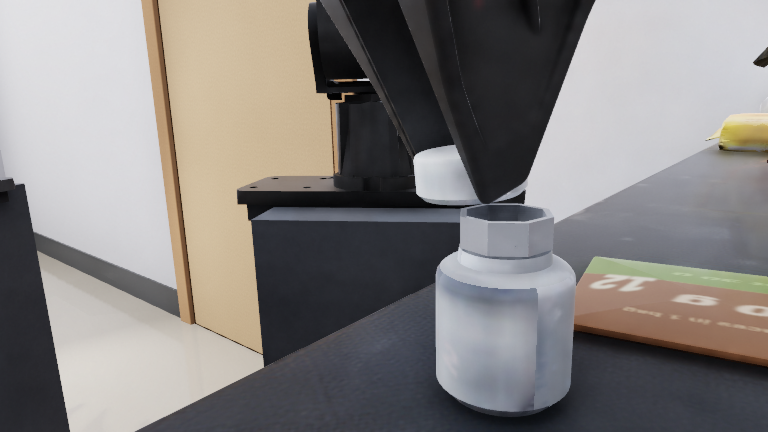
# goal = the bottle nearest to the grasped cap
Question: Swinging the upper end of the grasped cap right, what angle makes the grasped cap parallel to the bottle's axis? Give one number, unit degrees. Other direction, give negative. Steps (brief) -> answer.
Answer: Lower end at (471, 193)
10 mm back along its center line: (468, 153)
If it were straight, that would be at (471, 153)
The difference has a component of 3.1 px left
At about 4.15 px/mm, that's 3.1 / 4.15 = 0.7 mm
Its upper end leans asin(0.7 / 10) = 4° that way, so its lower end points right
Answer: 4

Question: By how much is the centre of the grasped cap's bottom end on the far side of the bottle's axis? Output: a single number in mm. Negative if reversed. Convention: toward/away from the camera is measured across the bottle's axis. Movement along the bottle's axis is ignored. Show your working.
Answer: Lower end at (471, 193), bottle at (505, 212)
Gap along the axis ≈ 2.6 mm
Pushed straight on, it lands at (471, 204)
Its miss has a component of 7.8 px away from the camera
Scale that way ≈ 0.88 px/mm
Offset = 7.8 / 0.88 = 8.9 mm
Answer: 8.9

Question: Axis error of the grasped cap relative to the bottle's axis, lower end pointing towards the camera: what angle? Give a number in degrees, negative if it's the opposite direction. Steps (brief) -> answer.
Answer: If it were straight, the grasped cap would be seen about 79° from end-on
It's seen about 78° from end-on
Its upper end leans 79 - 78 = 1° towards the camera, so its lower end points away from the camera
Answer: -1

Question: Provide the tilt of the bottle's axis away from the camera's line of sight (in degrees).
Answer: 77°

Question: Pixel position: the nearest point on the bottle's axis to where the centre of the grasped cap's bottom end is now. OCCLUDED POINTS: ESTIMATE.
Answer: (505, 201)
